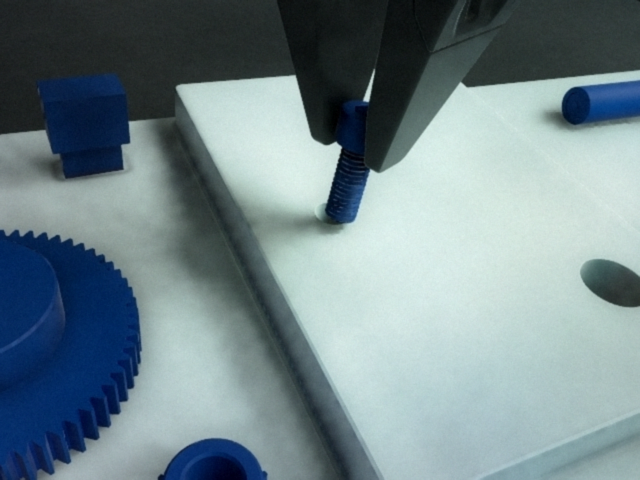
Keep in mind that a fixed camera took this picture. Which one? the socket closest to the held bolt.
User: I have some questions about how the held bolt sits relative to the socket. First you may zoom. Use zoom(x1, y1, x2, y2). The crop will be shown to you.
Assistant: zoom(240, 120, 410, 290)
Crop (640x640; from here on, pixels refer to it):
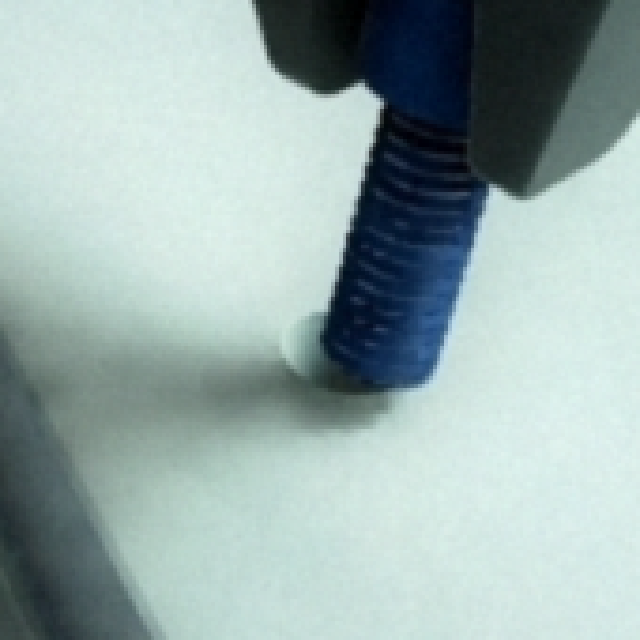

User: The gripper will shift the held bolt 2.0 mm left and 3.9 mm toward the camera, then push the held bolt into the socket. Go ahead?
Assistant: No. That move goes the wrong way. Tilt the held bolt's rear end 4° left and 7° toward the camera, pivoting on its lower end. Move the held bolt 2.0 mm left and 3.9 mm away from the camera. Then guide it straight in.
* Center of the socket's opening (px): (348, 350)
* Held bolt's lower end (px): (377, 357)
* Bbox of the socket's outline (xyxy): [283, 310, 412, 392]
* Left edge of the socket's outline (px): (283, 337)
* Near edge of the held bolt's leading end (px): (371, 389)
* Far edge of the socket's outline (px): (356, 311)
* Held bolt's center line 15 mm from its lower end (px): (431, 162)
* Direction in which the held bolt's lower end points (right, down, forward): [-0.21, 0.80, 0.56]
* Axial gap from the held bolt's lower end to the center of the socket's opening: 2.9 mm
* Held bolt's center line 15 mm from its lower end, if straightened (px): (413, 172)
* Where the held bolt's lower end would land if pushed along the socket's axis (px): (370, 390)
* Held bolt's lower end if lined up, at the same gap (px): (354, 317)
